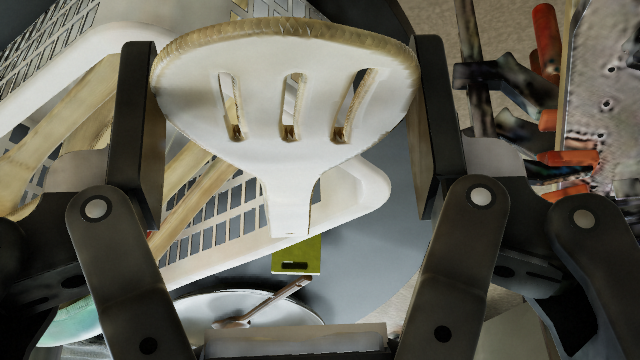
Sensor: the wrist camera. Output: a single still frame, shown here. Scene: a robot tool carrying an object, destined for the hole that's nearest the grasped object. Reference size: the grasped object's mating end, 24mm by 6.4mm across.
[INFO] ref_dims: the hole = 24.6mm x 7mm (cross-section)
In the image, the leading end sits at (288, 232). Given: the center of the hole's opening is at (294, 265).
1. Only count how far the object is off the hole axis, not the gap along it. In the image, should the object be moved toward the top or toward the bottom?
Bottom
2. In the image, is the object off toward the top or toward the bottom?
Top
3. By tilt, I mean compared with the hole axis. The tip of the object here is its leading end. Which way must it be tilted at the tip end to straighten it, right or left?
right
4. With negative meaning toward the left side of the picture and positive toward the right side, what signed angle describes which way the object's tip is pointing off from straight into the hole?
-2°
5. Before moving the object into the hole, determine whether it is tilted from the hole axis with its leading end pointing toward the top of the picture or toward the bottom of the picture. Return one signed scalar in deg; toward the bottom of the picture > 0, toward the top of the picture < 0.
1
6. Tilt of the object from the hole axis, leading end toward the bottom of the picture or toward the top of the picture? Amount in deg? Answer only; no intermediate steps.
down, 1 deg
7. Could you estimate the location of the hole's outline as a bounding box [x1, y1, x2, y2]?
[280, 261, 307, 269]
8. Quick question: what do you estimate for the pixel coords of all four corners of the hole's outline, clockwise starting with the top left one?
(281, 261), (307, 262), (307, 269), (280, 268)
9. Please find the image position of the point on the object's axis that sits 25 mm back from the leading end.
(289, 226)
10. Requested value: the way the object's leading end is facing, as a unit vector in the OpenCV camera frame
[-0.05, 0.19, 0.98]
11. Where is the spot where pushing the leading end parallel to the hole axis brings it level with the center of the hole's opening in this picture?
(295, 258)
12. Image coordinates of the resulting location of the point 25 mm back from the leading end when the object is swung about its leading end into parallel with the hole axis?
(287, 227)
